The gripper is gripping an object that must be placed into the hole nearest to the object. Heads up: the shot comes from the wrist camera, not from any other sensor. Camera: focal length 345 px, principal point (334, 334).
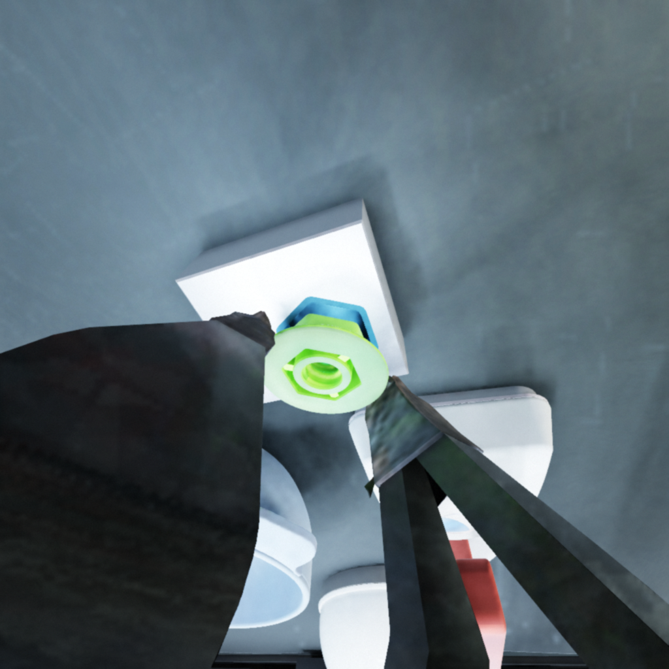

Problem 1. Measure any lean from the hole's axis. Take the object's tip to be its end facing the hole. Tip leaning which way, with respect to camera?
Toward the camera.

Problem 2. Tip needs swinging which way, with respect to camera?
Away from the camera.

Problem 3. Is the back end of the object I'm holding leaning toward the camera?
No.
